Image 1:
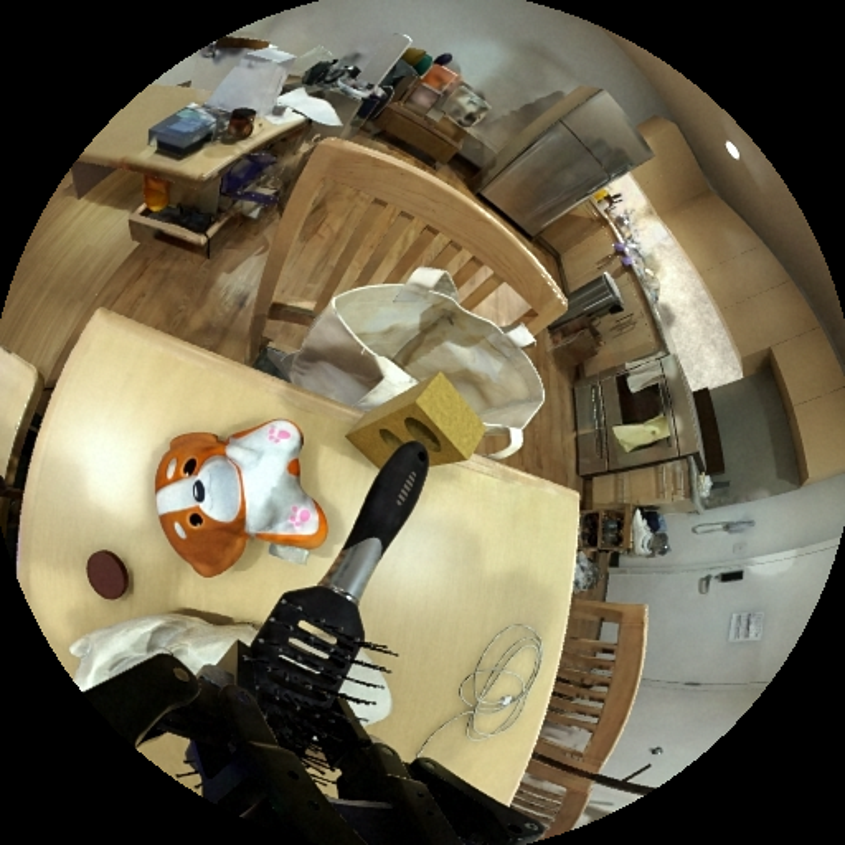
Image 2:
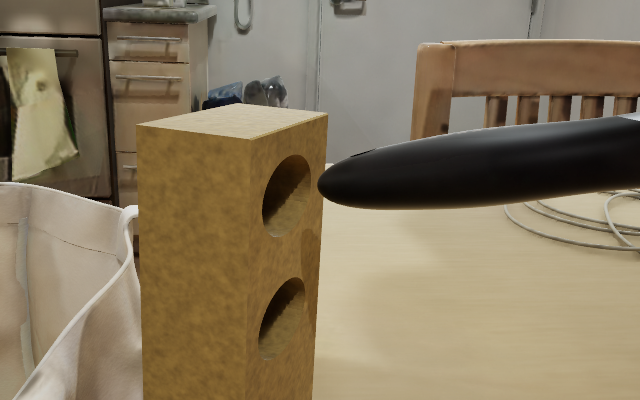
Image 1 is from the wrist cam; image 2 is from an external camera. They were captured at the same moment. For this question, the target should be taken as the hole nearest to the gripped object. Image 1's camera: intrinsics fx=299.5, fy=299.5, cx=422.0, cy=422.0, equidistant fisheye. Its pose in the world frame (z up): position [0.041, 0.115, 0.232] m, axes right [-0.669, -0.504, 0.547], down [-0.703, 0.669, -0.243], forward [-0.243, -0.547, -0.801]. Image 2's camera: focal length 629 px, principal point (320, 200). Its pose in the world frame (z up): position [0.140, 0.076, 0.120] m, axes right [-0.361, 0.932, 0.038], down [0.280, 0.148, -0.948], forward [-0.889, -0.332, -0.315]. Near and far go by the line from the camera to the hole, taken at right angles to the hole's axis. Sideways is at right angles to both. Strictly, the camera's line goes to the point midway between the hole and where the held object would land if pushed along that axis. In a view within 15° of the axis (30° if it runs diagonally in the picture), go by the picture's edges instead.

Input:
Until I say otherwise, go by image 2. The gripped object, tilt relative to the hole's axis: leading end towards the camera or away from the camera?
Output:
Away

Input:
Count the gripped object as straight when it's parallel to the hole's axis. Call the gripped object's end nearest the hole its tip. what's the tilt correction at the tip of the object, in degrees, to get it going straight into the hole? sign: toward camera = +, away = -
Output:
+4°

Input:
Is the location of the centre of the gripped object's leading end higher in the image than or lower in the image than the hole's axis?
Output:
Higher
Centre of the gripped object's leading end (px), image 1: (421, 444)
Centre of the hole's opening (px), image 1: (422, 435)
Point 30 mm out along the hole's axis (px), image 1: (399, 467)
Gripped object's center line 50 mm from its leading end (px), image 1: (390, 503)
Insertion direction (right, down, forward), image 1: [0.50, -0.67, 0.55]
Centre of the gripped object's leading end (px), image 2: (319, 185)
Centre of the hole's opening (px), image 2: (288, 195)
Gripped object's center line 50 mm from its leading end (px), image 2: (503, 164)
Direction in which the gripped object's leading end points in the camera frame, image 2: [-0.92, 0.09, 0.38]
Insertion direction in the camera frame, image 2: [-0.93, -0.15, 0.33]
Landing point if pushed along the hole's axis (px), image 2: (291, 180)
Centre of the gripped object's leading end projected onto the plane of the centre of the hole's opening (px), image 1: (427, 436)

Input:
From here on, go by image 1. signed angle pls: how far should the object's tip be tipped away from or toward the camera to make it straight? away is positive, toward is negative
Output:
-13°

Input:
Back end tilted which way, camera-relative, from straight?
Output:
Toward the camera.
